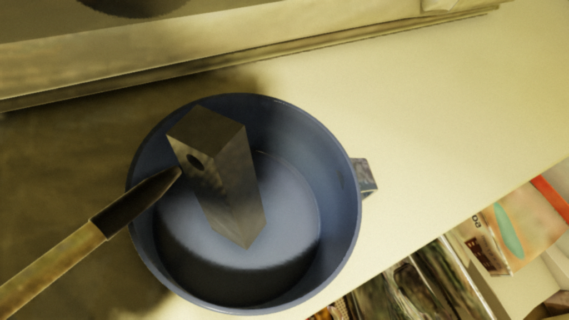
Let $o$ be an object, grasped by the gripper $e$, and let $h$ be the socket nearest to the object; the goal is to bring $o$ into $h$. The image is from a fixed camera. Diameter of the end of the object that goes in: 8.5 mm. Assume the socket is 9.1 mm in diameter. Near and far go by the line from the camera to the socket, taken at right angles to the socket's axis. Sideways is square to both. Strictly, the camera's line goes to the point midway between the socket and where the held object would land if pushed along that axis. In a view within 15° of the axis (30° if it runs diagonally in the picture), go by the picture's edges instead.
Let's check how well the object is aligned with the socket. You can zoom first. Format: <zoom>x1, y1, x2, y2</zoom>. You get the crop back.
<zoom>60, 100, 210, 250</zoom>
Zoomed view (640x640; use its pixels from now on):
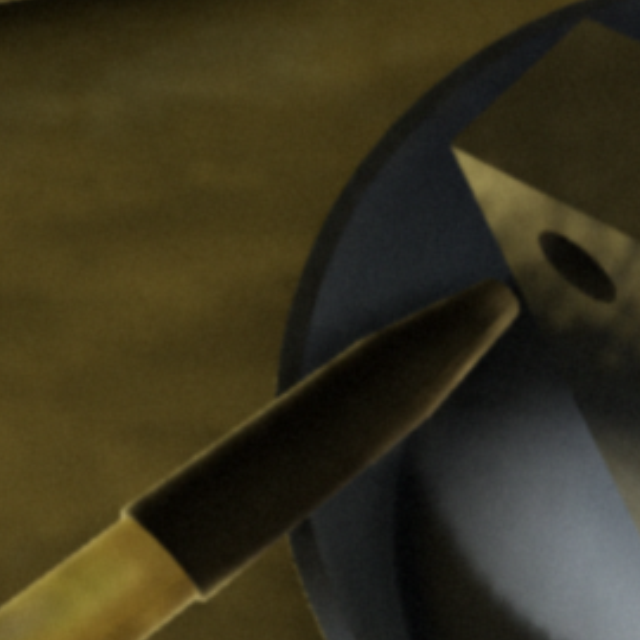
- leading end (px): (504, 295)
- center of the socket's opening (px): (577, 267)
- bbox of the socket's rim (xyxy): [538, 231, 616, 302]
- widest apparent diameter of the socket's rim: 101 px
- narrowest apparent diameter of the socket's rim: 34 px
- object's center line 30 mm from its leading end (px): (206, 522)
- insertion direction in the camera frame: [0.54, -0.68, 0.49]
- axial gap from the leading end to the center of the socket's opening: 7.2 mm
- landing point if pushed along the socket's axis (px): (559, 239)
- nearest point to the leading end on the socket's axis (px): (523, 323)
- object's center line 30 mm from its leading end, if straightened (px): (241, 562)

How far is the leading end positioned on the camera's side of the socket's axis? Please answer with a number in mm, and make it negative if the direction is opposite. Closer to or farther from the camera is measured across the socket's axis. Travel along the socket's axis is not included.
+2.3

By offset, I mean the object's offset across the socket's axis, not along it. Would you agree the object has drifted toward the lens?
Yes

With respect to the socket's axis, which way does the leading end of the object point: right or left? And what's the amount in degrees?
right, 7°

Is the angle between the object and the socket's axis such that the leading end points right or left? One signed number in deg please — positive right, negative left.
+7

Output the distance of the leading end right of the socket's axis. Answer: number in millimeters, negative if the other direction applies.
-2.9

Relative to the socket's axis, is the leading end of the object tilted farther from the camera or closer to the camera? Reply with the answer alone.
farther

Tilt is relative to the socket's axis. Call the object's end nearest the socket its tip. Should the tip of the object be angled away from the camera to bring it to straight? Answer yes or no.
no
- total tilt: 9°
